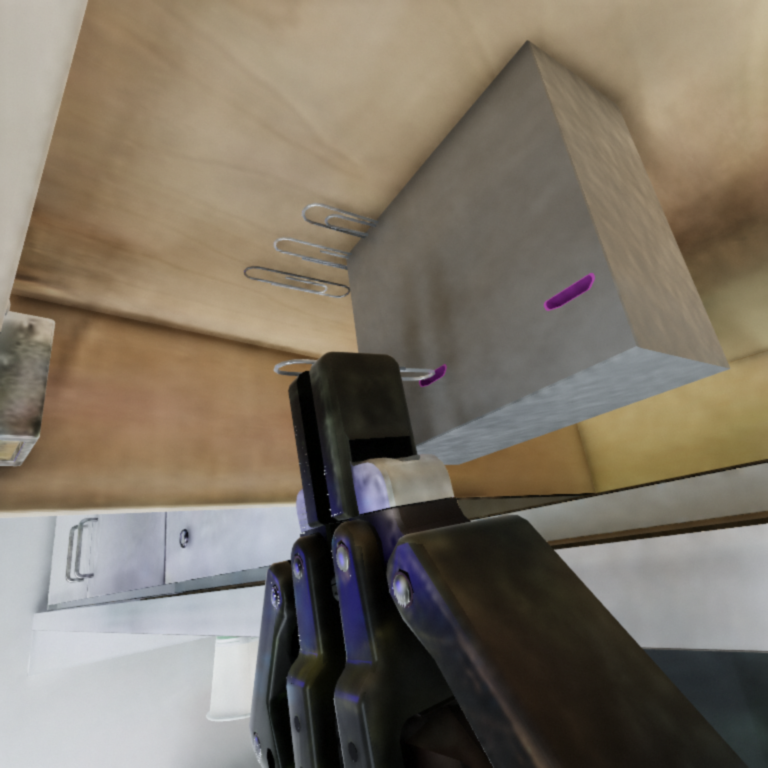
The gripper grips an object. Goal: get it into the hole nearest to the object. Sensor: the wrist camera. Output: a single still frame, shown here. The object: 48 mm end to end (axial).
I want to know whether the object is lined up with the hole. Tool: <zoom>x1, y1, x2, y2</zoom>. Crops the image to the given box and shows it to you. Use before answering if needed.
<zoom>380, 330, 480, 430</zoom>
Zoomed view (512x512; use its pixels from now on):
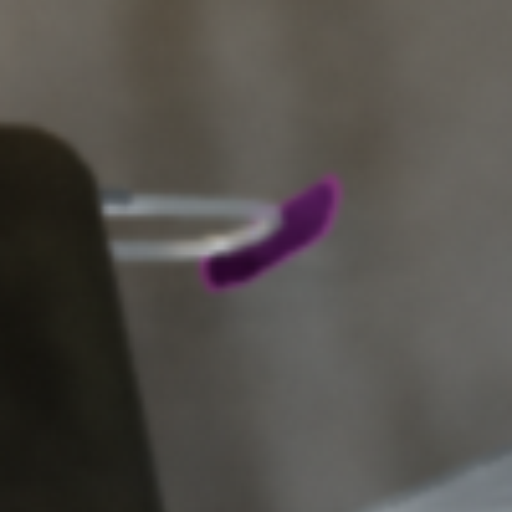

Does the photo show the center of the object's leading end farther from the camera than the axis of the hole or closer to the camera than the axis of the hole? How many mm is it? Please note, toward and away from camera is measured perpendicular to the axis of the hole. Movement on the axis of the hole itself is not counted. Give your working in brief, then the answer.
Leading end at [263, 233], hole at [269, 241]
Gap along the axis ≈ 0.8 mm
Pushed straight in, it lands at [275, 235]
Its miss has a component of 4.9 px closer to the camera
Scale that way ≈ 11.06 px/mm
Offset = 4.9 / 11.06 = 0.4 mm
=> closer, 0.4 mm

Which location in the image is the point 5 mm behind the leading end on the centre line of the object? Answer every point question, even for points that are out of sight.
[195, 231]

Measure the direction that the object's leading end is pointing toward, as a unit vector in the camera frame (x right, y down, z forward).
[0.83, 0.02, 0.56]

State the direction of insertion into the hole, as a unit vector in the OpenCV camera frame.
[0.83, 0.08, 0.55]

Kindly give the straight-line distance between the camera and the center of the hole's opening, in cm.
13.8 cm

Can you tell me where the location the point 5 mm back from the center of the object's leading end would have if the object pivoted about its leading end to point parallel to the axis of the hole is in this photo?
[194, 225]
